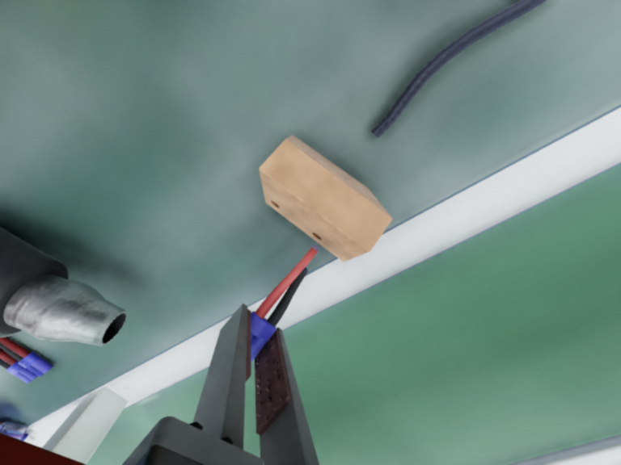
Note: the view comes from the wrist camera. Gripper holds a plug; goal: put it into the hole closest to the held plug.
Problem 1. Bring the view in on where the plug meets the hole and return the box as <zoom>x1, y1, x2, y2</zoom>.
<zoom>280, 200, 380, 300</zoom>
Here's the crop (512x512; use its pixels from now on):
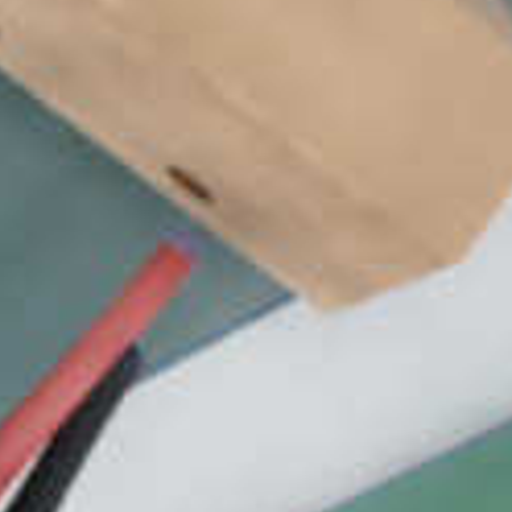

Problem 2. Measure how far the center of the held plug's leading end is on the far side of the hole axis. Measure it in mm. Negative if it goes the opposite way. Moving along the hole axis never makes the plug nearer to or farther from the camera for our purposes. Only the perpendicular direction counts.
3.2
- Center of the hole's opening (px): [190, 185]
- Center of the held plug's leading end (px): [192, 234]
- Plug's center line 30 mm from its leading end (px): [43, 434]
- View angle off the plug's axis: 79°
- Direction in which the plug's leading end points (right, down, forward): [0.59, -0.78, 0.21]
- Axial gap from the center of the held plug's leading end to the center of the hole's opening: 4.0 mm
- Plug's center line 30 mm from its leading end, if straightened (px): [41, 432]
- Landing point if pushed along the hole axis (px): [211, 208]
